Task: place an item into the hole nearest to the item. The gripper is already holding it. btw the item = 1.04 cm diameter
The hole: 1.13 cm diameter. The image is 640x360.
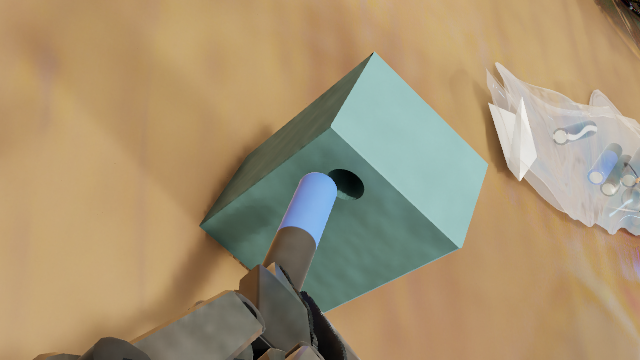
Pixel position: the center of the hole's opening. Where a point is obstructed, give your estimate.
(344, 184)

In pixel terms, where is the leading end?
(319, 185)

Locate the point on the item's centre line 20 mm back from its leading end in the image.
(300, 231)

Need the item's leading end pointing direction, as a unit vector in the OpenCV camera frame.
[0.24, -0.56, 0.79]

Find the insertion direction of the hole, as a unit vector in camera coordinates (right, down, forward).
[0.35, -0.63, 0.69]

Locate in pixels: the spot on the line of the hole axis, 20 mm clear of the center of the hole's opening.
(319, 234)

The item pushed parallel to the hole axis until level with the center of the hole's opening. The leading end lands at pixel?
(329, 166)

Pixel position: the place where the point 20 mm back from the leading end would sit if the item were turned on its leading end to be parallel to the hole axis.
(290, 237)

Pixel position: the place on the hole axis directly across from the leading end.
(335, 203)

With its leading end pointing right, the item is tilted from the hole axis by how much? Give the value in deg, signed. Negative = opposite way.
-4

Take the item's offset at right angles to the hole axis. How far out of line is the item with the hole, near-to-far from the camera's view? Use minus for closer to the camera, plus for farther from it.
-3.4 mm

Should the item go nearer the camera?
No

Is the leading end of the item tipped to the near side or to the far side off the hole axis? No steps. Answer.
Far side

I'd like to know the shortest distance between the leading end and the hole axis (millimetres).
6.9
